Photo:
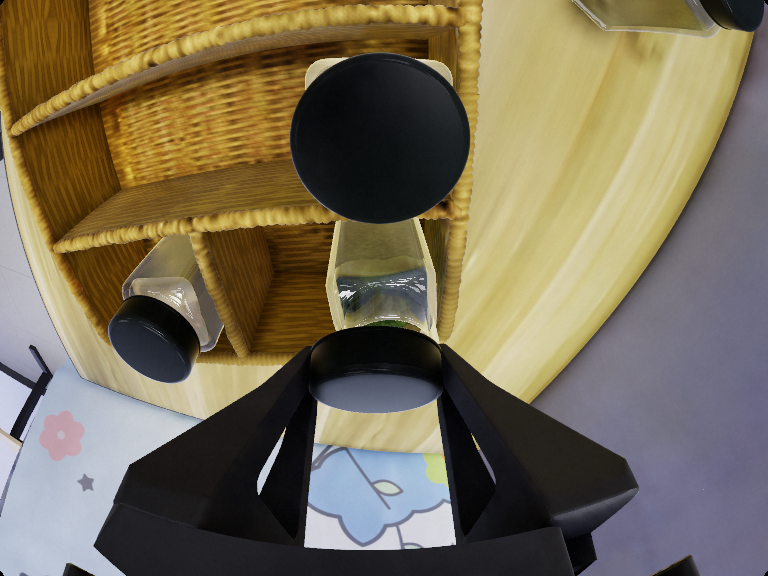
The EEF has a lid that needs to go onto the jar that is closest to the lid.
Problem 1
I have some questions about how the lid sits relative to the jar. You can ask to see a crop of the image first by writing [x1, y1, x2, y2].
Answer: [240, 260, 470, 490]
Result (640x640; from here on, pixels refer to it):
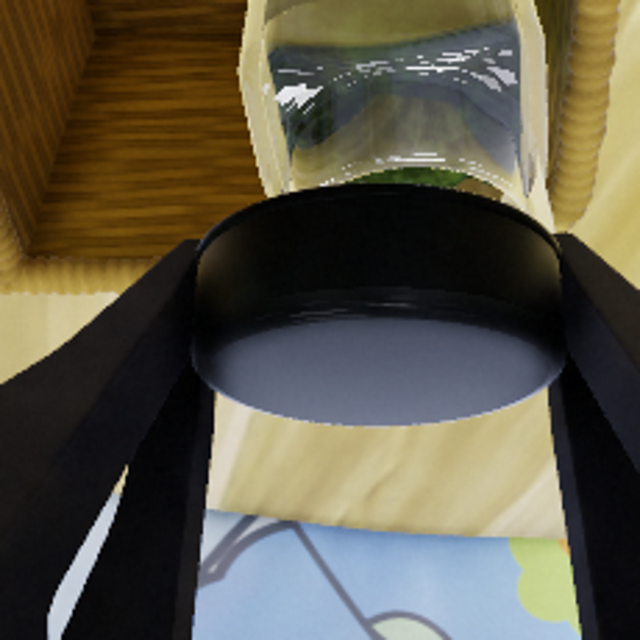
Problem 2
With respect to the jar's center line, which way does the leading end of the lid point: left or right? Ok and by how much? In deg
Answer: Right, 1 degree
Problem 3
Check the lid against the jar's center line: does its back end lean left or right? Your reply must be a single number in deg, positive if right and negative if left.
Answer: -1
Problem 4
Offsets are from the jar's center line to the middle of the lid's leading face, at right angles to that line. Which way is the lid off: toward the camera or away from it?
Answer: Toward the camera, 5 mm.
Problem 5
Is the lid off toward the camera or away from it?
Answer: toward
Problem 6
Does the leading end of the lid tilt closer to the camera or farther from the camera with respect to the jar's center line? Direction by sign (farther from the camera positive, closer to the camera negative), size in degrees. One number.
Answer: -15
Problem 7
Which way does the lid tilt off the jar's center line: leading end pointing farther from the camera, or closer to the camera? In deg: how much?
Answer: Closer, 15 degrees
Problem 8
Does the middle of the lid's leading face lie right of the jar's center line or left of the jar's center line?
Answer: Left
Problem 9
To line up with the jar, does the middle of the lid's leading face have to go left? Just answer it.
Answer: No
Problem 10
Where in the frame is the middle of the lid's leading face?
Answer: [378, 273]
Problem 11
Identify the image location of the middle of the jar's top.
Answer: [409, 262]
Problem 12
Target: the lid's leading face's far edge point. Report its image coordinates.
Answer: [385, 339]
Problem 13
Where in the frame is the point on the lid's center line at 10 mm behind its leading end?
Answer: [379, 352]
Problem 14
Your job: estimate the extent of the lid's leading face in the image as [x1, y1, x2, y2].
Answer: [194, 180, 561, 338]
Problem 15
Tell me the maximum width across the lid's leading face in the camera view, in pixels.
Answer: 367 px
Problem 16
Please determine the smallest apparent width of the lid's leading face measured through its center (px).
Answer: 159 px
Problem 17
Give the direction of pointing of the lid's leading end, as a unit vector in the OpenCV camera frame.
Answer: [-0.02, -0.79, 0.61]
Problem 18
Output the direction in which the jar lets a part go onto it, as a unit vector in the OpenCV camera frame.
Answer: [-0.04, -0.62, 0.79]
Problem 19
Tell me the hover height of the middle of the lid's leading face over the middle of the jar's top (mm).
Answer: 6 mm
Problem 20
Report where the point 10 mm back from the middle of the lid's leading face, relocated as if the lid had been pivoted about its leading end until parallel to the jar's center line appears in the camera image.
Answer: [380, 341]
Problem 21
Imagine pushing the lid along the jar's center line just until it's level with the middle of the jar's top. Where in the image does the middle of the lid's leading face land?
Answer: [377, 237]
